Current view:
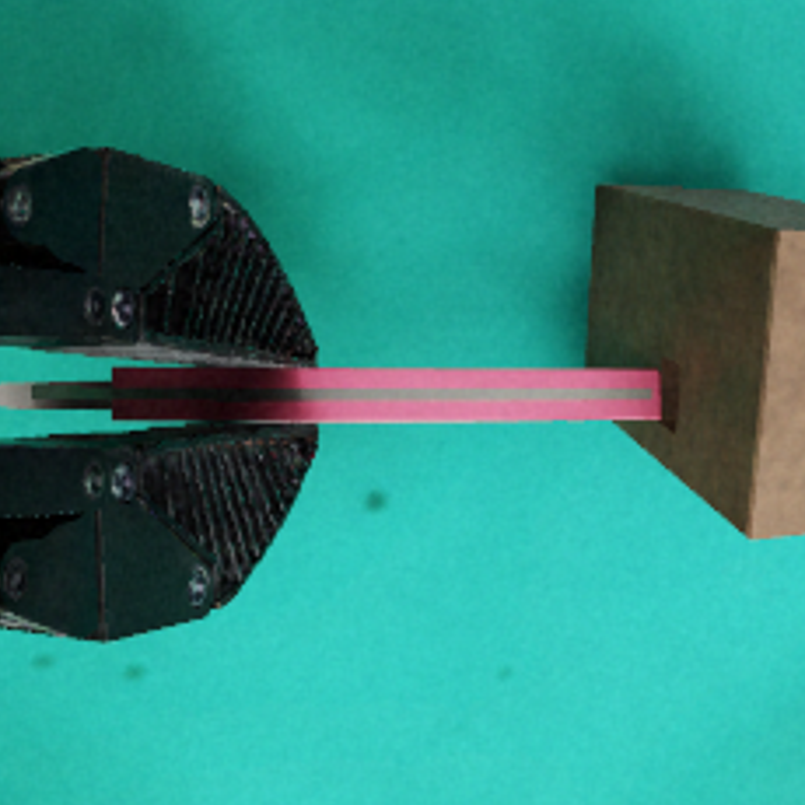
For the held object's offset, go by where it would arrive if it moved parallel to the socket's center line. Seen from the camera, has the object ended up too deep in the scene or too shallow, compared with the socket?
Too deep
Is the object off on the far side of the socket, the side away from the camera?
Yes
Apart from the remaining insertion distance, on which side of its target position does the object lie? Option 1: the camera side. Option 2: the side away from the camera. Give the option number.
2
